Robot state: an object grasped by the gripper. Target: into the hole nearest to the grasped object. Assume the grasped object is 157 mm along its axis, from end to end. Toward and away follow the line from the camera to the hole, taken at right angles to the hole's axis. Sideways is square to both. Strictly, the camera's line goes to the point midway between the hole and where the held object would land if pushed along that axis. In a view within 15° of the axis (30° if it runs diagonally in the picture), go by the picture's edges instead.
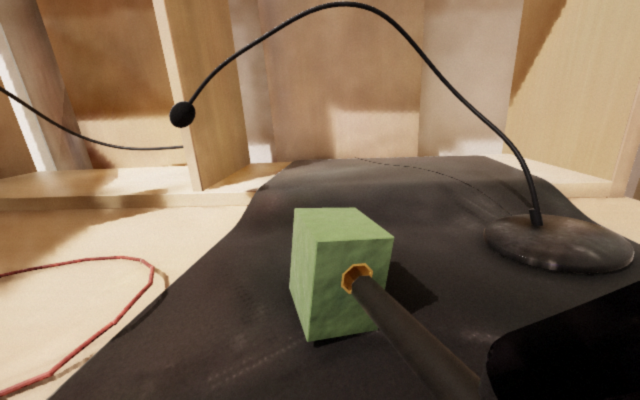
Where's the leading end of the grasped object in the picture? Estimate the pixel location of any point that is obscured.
x=362, y=286
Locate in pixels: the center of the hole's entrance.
x=357, y=278
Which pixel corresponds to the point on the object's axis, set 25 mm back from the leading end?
x=385, y=311
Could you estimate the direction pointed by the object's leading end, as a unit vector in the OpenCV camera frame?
[-0.27, -0.14, 0.95]
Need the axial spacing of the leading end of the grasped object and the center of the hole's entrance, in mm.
3
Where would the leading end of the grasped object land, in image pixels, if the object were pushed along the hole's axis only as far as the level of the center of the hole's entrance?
x=359, y=283
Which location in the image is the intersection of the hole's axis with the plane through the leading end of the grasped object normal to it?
x=359, y=282
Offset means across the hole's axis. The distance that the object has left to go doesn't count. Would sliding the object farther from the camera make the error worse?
Yes
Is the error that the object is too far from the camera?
Yes
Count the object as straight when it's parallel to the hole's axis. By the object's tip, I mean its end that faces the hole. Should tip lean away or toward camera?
toward
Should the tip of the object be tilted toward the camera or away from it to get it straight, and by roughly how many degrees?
Toward the camera, 8°
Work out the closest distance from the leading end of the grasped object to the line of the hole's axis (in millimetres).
4
